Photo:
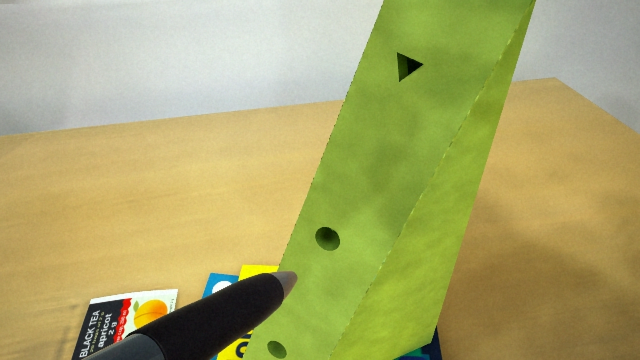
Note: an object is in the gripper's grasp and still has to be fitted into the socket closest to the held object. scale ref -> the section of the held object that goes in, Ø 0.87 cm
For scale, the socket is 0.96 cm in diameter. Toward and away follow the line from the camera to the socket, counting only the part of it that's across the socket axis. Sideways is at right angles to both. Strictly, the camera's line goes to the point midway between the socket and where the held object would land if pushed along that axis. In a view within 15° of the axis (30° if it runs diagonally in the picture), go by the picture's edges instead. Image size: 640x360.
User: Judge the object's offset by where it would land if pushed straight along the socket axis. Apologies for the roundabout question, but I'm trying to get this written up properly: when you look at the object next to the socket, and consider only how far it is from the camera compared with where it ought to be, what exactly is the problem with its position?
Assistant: It's too close to the camera
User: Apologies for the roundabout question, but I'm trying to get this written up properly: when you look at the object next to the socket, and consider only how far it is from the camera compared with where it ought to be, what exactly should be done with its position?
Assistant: Move it farther from the camera
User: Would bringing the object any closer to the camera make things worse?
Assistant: Yes
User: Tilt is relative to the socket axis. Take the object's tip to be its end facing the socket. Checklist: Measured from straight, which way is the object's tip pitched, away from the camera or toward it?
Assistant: The tip is pitched 15° away from the camera.
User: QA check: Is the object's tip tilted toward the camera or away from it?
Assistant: The tip is tilted 15° away from the camera.
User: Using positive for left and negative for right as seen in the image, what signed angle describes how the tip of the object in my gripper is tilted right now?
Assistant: -10°
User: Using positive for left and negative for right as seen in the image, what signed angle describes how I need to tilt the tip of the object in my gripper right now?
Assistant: 10°
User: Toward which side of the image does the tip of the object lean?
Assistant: Right
